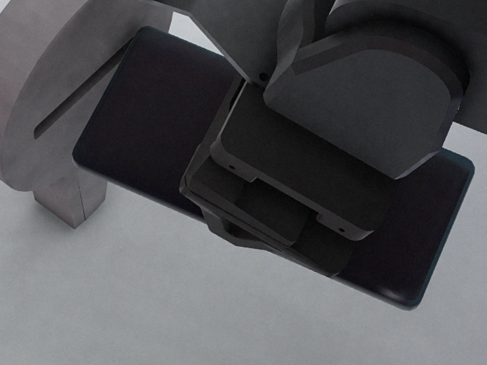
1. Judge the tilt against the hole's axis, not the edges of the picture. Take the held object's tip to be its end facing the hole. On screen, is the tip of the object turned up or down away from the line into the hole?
down

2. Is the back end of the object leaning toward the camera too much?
No

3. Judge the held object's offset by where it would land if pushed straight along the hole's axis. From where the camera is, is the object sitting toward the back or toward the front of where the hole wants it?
front
